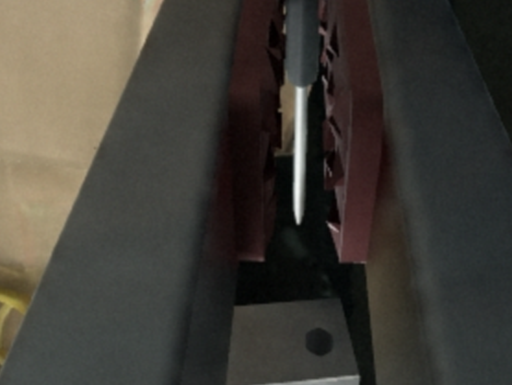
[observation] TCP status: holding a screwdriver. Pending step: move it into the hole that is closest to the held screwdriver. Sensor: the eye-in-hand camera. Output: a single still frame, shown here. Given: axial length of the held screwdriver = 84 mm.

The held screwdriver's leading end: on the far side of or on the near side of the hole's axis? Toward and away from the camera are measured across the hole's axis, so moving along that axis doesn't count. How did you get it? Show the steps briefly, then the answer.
Leading end at (298, 221), hole at (319, 341)
Gap along the axis ≈ 24.8 mm
Pushed straight in, it lands at (290, 319)
Its miss has a component of 17.9 px to the far side
Scale that way ≈ 4.93 px/mm
Offset = 17.9 / 4.93 = 3.6 mm
Final answer: far side
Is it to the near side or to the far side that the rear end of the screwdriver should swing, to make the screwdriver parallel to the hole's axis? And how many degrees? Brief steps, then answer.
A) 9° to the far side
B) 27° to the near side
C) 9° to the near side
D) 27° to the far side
If it were straight, the screwdriver would be seen about 45° from end-on
It's seen about 36° from end-on
Its rear end leans 45 - 36 = 9° to the near side, so its leading end points to the far side
Final answer: A
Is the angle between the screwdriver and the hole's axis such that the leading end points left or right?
right
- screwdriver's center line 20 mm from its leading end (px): (300, 139)
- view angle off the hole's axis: 36°
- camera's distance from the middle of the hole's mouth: 12.6 cm
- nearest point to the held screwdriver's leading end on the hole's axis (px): (330, 242)
